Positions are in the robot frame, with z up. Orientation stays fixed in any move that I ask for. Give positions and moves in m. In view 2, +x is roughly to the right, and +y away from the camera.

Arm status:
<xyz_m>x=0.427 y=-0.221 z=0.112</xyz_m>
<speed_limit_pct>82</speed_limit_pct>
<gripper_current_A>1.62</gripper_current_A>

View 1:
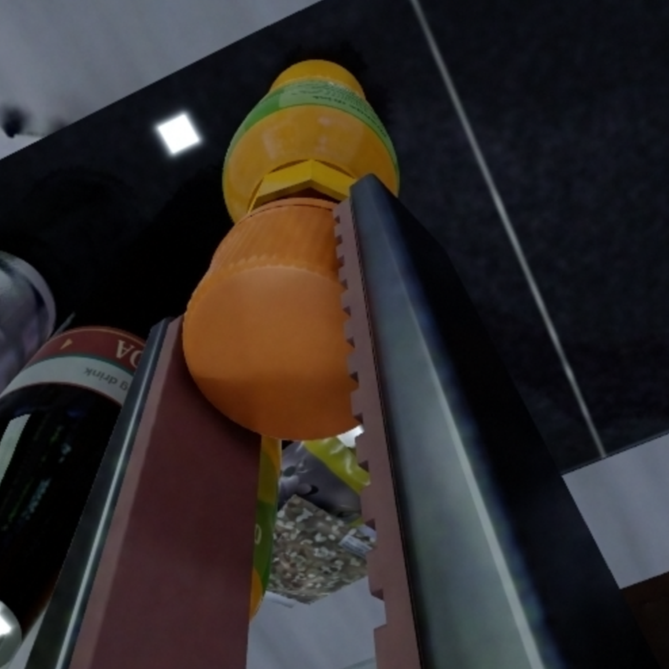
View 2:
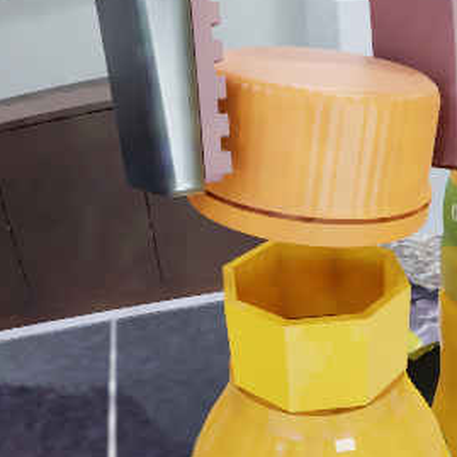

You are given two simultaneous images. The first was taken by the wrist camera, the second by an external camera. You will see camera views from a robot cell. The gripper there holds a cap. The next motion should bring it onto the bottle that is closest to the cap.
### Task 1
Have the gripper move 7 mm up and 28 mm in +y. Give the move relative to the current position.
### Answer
x=0.000 y=0.028 z=0.007
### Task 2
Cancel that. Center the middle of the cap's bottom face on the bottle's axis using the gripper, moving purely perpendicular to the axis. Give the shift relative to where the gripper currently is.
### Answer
x=0.000 y=-0.002 z=0.000
